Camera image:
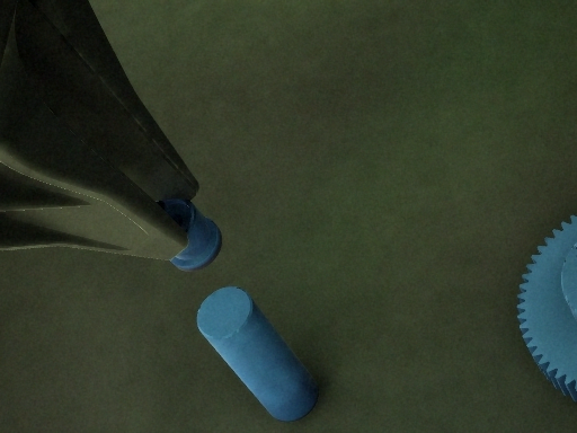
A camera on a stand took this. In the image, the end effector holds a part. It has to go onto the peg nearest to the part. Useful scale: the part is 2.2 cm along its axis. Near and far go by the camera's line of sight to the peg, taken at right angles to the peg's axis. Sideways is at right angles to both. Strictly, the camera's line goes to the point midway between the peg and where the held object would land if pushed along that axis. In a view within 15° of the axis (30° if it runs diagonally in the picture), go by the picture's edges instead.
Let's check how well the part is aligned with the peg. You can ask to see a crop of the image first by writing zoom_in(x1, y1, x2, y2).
zoom_in(150, 200, 330, 380)
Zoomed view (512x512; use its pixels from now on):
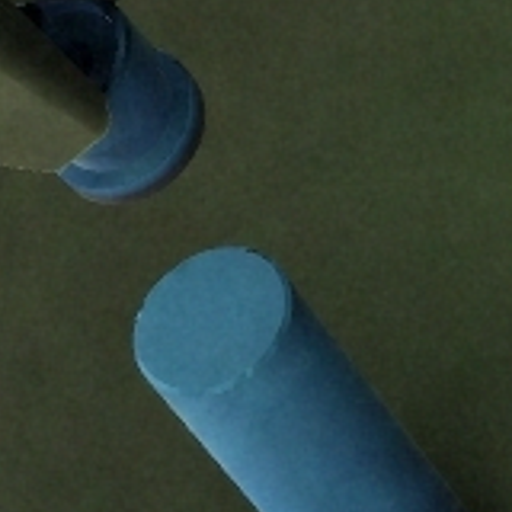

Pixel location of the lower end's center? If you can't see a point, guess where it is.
[132, 131]

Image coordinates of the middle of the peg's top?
[210, 318]

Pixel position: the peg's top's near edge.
[252, 372]

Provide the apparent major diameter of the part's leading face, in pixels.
164

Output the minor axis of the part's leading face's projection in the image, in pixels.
132

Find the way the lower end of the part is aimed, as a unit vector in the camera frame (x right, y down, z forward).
[0.37, 0.43, 0.82]

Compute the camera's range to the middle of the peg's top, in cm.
41.1 cm

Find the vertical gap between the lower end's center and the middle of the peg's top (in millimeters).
28.1

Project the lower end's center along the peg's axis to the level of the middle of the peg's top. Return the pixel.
[259, 293]

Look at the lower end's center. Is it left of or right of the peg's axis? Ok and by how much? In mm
5.0 mm right

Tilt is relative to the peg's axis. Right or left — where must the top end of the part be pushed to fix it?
It must be pushed to the right.

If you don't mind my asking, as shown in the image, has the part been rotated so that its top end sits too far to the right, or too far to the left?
Its top end sits 4° too far to the left.

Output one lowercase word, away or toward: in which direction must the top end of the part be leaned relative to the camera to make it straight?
away

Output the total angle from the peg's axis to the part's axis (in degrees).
7
